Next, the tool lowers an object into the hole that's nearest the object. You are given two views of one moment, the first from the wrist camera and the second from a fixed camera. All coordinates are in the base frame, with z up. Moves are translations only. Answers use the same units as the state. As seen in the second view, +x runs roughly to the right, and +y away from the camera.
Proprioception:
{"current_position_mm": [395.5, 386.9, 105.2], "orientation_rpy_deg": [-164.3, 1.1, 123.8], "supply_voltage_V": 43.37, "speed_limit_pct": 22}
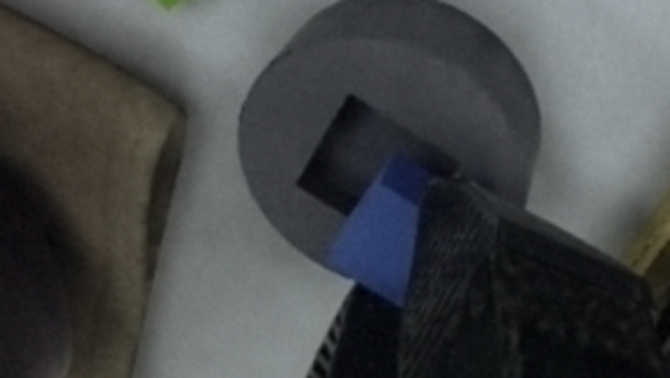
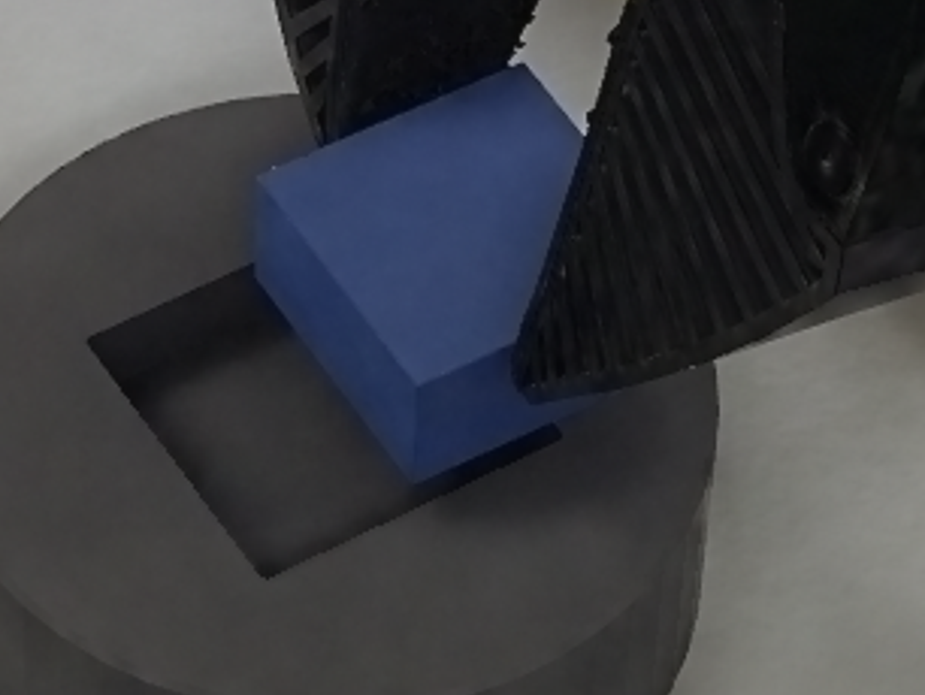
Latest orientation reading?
[-164.3, 1.1, 123.8]

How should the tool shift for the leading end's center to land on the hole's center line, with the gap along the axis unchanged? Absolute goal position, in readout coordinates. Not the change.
[384.8, 382.2, 105.2]
